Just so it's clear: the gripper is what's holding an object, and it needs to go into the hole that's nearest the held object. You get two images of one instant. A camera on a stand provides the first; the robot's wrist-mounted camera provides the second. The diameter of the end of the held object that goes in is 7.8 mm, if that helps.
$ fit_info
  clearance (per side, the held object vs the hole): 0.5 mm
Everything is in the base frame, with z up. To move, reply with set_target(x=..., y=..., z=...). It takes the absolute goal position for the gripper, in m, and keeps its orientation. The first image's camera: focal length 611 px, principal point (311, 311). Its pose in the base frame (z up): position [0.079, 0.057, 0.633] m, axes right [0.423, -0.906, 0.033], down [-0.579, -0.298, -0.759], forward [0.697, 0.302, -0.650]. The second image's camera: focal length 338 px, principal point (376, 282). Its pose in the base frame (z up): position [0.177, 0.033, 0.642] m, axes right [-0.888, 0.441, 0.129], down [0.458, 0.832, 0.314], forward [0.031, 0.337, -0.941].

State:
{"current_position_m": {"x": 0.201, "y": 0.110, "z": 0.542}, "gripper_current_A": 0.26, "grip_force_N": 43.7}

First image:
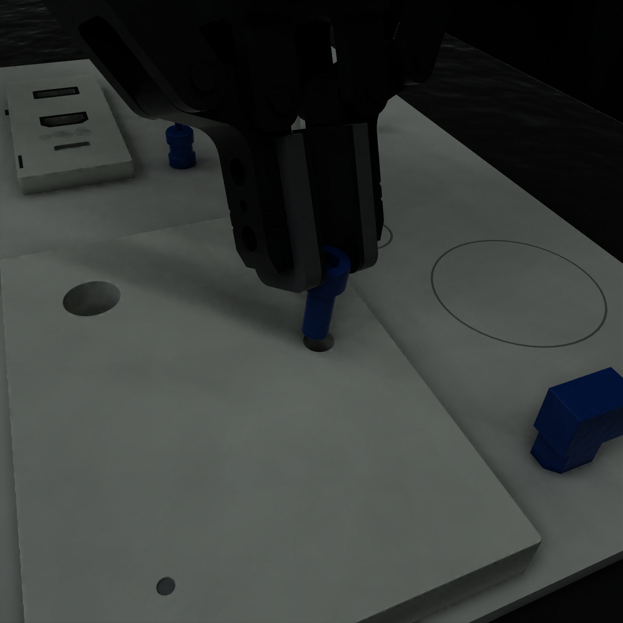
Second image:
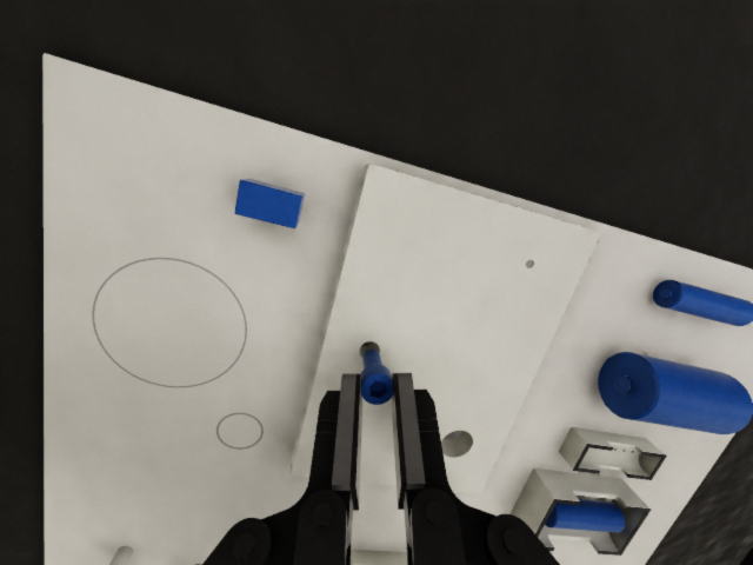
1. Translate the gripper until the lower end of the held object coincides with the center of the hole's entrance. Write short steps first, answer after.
Now at {"x": 0.201, "y": 0.110, "z": 0.542}
Move by {"x": 0.000, "y": -0.001, "z": -0.003}
x: 0.201 + 0.000 = 0.201
y: 0.110 - 0.001 = 0.109
z: 0.542 - 0.003 = 0.539
=> set_target(x=0.201, y=0.109, z=0.539)
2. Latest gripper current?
0.26 A
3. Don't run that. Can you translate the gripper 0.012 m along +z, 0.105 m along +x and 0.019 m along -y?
set_target(x=0.306, y=0.091, z=0.554)
